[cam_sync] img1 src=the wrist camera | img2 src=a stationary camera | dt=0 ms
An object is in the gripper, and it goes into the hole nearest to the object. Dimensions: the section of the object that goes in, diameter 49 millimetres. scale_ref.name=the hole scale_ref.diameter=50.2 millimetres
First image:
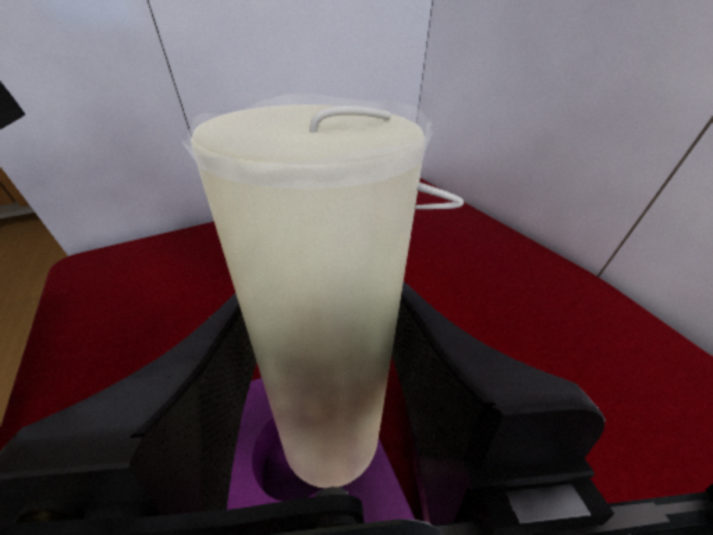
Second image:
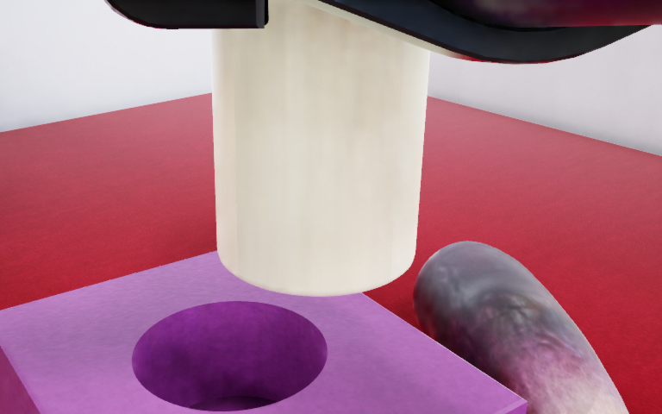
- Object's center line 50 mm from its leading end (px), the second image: (320, 52)
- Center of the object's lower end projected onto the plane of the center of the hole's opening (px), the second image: (314, 345)

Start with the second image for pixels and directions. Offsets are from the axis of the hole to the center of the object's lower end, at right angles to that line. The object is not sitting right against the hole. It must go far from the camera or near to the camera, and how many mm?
Near to the camera, by 1.4 mm.
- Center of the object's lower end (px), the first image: (331, 434)
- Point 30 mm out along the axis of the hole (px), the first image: (290, 426)
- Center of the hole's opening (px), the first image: (296, 448)
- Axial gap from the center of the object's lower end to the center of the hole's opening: 27.2 mm
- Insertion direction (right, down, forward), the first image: [-0.02, 0.77, 0.64]

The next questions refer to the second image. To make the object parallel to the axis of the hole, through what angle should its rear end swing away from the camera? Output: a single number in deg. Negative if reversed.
-1.4

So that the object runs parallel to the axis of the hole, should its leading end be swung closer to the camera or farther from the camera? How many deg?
Farther, 1.4 degrees
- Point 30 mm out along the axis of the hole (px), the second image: (228, 245)
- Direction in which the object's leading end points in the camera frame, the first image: [-0.03, 0.79, 0.62]
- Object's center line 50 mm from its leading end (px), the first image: (328, 381)
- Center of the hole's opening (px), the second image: (231, 349)
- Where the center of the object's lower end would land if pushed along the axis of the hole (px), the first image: (332, 453)
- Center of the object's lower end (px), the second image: (316, 253)
